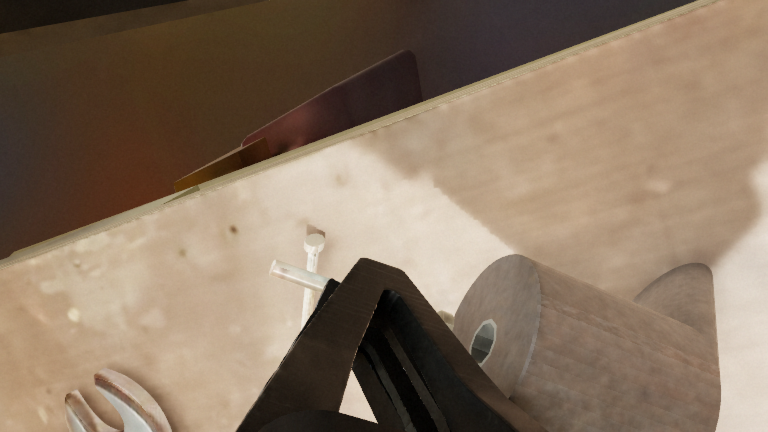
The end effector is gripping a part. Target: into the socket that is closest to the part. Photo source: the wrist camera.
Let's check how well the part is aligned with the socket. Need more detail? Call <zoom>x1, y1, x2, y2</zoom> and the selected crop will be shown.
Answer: <zoom>420, 290, 530, 400</zoom>
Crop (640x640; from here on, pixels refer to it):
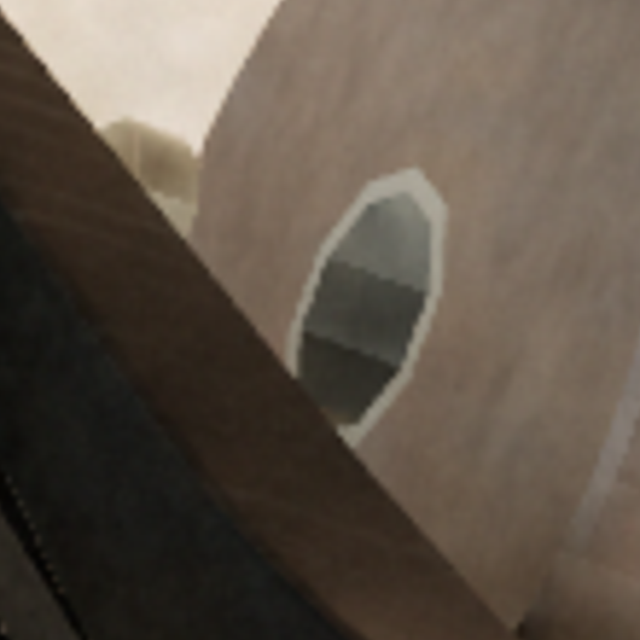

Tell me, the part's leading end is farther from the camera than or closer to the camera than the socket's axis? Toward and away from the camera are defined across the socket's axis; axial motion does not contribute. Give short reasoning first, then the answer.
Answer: Leading end at (161, 223), socket at (362, 311)
Gap along the axis ≈ 11.5 mm
Pushed straight in, it lands at (426, 324)
Its miss has a component of 64.7 px closer to the camera
Scale that way ≈ 11.43 px/mm
Offset = 64.7 / 11.43 = 5.7 mm
Final answer: Closer
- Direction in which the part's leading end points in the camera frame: [0.91, 0.35, 0.25]
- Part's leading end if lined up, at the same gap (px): (105, 213)
